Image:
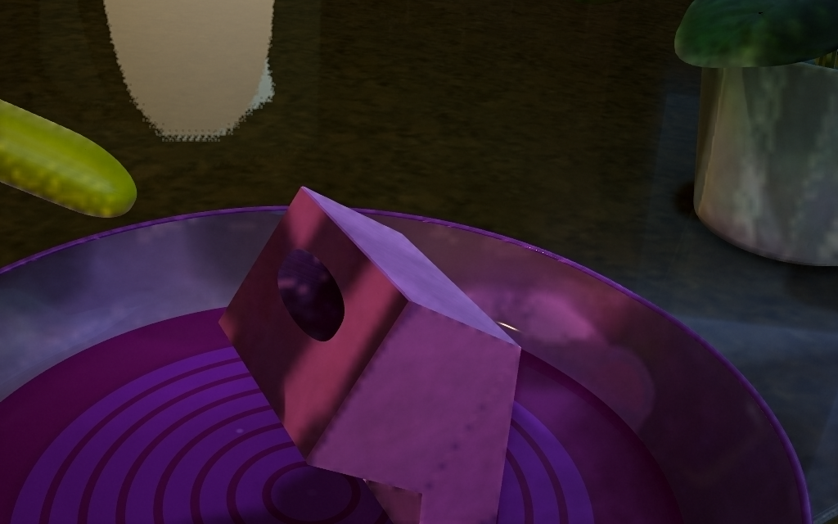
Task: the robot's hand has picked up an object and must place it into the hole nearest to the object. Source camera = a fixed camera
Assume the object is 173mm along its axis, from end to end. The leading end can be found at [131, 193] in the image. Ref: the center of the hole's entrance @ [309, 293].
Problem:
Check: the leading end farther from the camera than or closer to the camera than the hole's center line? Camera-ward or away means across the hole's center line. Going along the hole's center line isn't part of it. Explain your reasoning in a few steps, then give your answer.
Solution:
Leading end at [131, 193], hole at [309, 293]
Gap along the axis ≈ 35.5 mm
Pushed straight in, it lands at [300, 263]
Its miss has a component of 19.4 px farther from the camera
Scale that way ≈ 3.05 px/mm
Offset = 19.4 / 3.05 = 6.4 mm
Answer: farther
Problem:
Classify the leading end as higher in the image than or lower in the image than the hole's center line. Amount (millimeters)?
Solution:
4.5 mm higher
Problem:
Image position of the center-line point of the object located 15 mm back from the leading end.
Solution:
[44, 157]
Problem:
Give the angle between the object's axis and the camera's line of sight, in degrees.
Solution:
66
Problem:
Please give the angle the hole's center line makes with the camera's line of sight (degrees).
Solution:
56
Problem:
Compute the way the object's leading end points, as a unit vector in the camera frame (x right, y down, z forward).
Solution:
[0.70, 0.32, 0.64]
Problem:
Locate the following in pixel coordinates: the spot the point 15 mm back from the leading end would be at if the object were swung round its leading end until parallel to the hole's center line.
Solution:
[44, 157]
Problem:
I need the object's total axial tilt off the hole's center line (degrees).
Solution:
1
